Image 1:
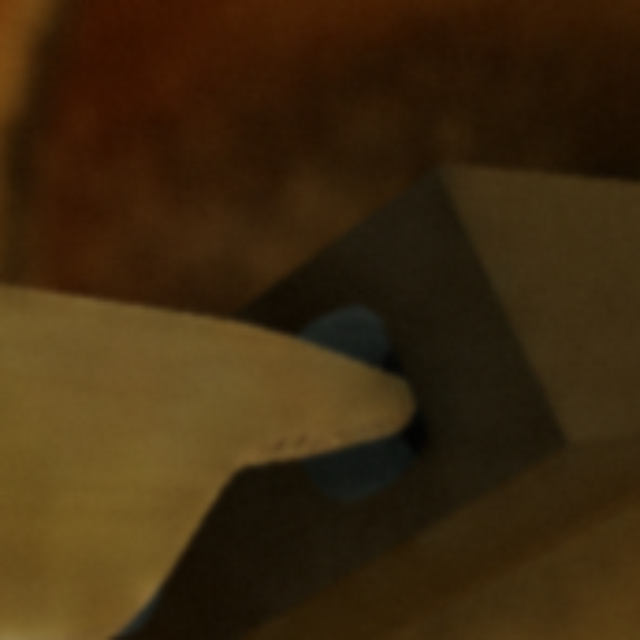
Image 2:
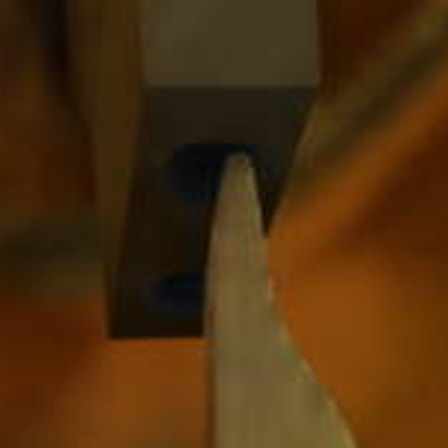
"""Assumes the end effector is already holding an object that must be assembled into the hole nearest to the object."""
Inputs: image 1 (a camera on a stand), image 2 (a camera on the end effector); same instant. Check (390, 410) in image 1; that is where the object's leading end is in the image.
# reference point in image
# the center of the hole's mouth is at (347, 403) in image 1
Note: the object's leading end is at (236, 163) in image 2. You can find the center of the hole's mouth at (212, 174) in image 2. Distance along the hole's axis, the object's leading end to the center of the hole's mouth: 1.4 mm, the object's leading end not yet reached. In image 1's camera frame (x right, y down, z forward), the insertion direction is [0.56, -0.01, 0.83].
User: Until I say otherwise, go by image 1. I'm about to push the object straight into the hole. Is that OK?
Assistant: No. Tilt the object's tail end 5 degrees toward the bottom of the picture, pivoting on its leading end. Shift the object 5.0 mm away from the viewer. Then push it straight in.
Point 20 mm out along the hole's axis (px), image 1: (176, 419)
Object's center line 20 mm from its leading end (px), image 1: (225, 397)
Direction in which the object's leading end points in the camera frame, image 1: [0.54, 0.09, 0.84]
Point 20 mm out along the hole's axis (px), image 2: (221, 319)
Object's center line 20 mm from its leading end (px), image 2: (237, 305)
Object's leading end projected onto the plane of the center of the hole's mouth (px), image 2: (236, 152)
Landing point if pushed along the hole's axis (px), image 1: (401, 409)
